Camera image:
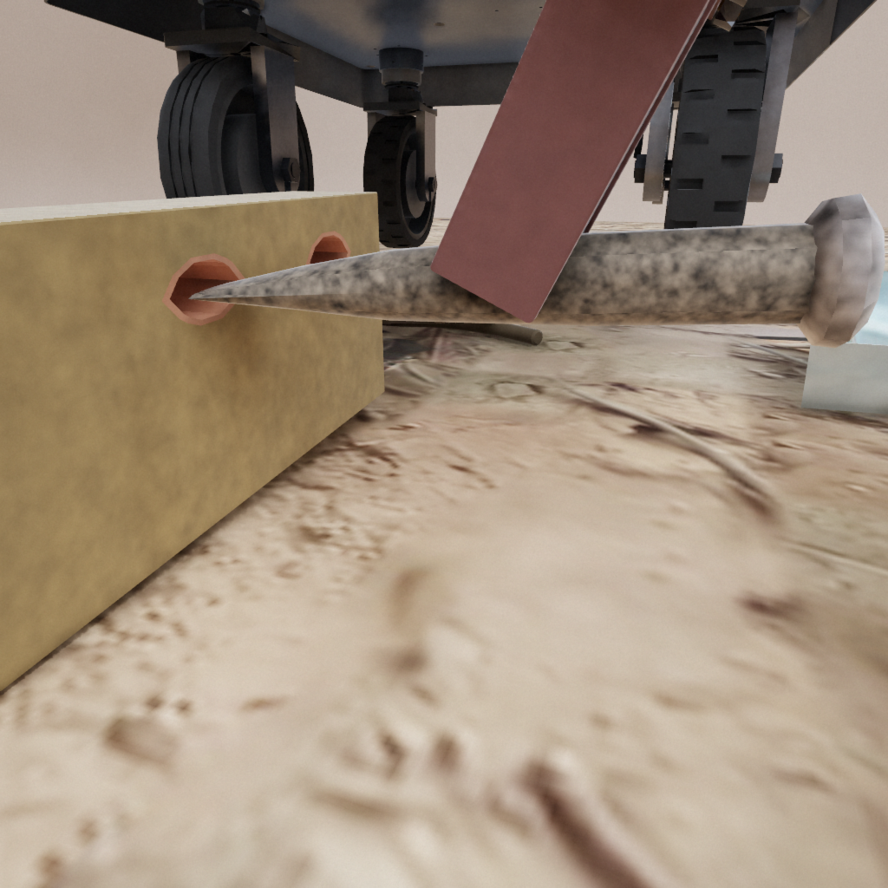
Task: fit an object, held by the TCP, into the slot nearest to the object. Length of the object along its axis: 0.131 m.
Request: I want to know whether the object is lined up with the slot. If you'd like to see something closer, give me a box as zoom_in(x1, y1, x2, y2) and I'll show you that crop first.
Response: zoom_in(100, 130, 560, 590)
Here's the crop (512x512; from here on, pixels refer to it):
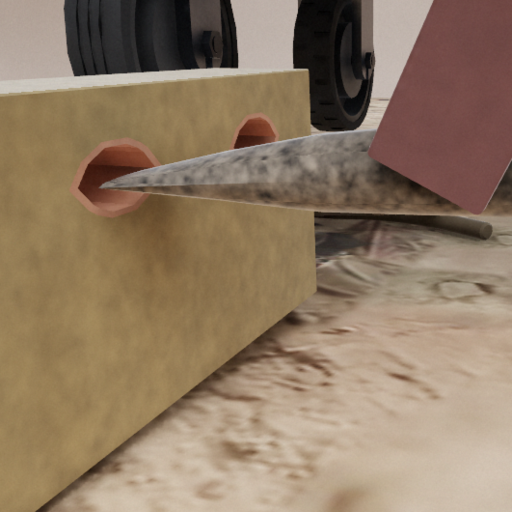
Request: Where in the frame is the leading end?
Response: [132, 177]
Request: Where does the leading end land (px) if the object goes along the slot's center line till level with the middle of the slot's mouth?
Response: [119, 176]
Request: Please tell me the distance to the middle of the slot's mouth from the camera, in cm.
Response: 16.5 cm
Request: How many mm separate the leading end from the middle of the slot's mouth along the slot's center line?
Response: 3 mm
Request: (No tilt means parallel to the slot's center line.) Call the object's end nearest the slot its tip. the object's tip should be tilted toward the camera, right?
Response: no
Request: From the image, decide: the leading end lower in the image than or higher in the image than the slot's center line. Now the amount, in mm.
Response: 0 mm
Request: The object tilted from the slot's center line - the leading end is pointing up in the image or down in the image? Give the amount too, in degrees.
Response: Down, 4 deg
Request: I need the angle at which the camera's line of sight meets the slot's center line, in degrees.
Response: 54 deg
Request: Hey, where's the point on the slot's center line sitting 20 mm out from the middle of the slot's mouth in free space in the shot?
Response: [206, 182]
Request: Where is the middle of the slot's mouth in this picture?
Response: [119, 177]
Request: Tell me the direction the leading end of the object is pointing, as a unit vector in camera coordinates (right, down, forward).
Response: [-0.97, -0.03, 0.25]
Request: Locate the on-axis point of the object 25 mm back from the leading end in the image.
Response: [244, 174]
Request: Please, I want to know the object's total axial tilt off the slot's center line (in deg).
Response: 5 deg
